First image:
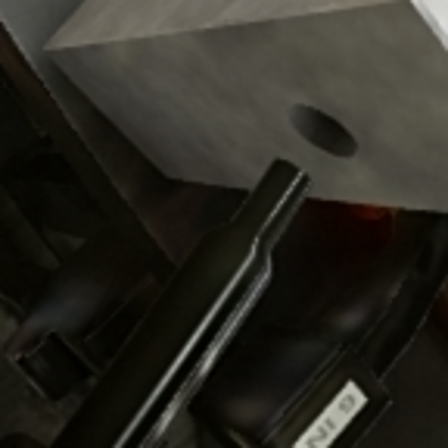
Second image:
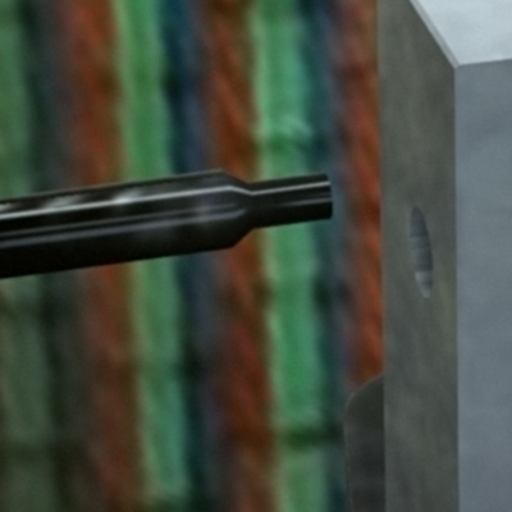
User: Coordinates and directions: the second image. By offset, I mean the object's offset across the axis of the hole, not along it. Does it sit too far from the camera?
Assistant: Yes.
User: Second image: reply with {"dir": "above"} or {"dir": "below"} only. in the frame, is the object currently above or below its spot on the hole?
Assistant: {"dir": "above"}
